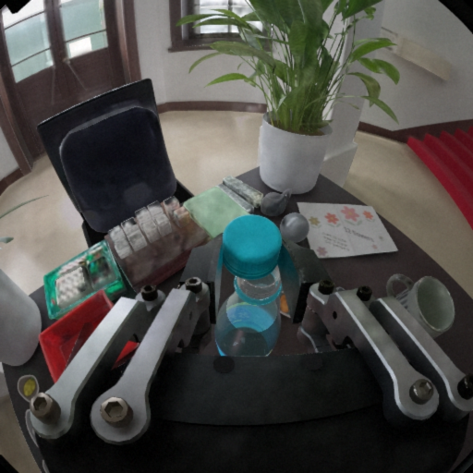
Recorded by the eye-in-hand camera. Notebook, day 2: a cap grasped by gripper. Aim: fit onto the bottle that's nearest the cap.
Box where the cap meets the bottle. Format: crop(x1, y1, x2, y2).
crop(190, 200, 300, 310)
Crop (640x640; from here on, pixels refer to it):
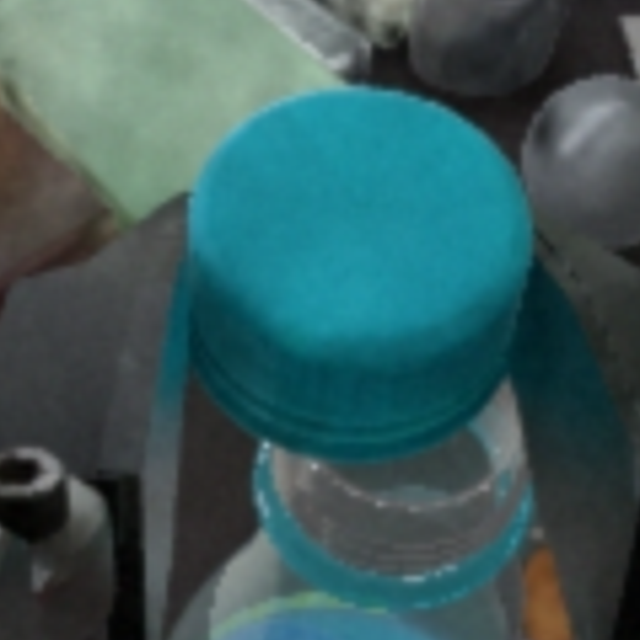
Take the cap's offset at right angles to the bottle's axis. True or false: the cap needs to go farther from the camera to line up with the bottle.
False
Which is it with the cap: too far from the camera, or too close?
Too far from the camera, 6 mm.
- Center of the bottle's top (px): (411, 406)
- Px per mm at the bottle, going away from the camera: 8.8
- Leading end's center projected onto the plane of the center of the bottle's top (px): (345, 344)
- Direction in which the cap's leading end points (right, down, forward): [-0.02, 0.59, 0.81]
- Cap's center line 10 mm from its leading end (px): (357, 255)
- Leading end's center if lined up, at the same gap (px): (417, 377)
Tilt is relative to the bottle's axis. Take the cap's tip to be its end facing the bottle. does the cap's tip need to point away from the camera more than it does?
no
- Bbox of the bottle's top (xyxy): [286, 305, 534, 518]
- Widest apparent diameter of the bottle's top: 249 px
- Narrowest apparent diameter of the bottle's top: 210 px
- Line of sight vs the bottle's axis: 32 degrees
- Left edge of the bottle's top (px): (285, 385)
